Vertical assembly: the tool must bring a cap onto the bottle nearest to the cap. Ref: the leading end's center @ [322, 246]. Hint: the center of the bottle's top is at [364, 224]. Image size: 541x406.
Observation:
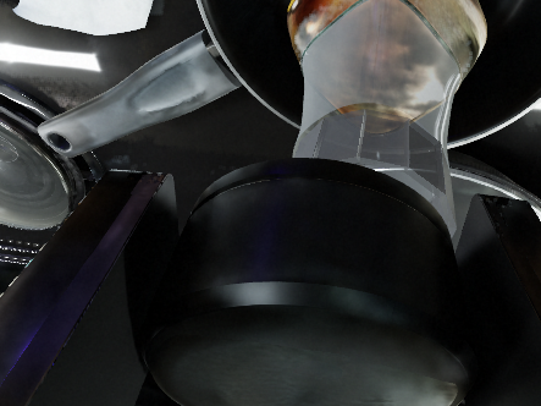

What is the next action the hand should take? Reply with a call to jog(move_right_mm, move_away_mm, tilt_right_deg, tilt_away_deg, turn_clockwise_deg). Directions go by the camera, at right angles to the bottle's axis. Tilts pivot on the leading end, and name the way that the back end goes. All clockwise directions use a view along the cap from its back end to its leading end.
jog(6.5, 9.8, -6, 1, 0)
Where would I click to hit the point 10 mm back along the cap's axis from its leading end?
[317, 309]
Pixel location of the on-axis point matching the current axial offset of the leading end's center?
[357, 289]
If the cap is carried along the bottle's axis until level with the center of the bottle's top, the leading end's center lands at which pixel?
[335, 183]
